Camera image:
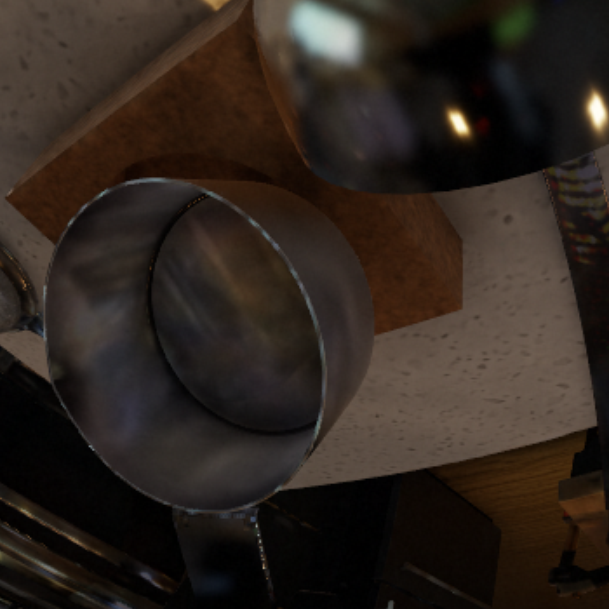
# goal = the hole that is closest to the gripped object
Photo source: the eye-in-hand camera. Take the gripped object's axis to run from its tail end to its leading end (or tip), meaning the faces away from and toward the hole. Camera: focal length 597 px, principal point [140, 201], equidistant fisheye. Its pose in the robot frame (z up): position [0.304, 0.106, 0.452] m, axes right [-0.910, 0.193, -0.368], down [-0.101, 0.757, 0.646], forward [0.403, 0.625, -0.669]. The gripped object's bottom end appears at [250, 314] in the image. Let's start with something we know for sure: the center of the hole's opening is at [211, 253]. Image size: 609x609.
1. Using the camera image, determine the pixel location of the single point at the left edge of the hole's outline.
[98, 211]
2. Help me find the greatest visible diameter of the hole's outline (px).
244 px
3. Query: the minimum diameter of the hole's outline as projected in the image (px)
162 px
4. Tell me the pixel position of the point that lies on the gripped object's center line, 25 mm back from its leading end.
[169, 352]
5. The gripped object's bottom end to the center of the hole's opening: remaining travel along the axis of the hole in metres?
0.0215 m
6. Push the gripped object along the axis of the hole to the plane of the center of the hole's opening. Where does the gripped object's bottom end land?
[274, 237]
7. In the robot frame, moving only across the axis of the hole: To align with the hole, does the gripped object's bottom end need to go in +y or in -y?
+y
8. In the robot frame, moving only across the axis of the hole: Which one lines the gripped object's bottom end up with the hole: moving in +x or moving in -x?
+x
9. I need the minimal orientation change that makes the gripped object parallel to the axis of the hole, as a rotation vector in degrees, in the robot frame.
[-32, -17, 0]
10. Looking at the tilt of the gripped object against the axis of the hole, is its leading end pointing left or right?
Right
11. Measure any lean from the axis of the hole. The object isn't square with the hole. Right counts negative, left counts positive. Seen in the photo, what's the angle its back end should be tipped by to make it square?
-26°
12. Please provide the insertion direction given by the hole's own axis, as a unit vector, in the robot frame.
[0.00, 0.00, -1.00]
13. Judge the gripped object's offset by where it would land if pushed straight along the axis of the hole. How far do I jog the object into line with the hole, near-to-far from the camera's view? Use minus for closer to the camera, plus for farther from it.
+12.2 mm
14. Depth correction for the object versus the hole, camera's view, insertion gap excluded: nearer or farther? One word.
farther
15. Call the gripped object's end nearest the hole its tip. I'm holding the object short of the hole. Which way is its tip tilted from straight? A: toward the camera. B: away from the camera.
B
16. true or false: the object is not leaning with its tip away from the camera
false
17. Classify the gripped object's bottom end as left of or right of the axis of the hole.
Right
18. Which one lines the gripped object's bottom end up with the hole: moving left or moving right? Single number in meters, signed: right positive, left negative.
-0.0120
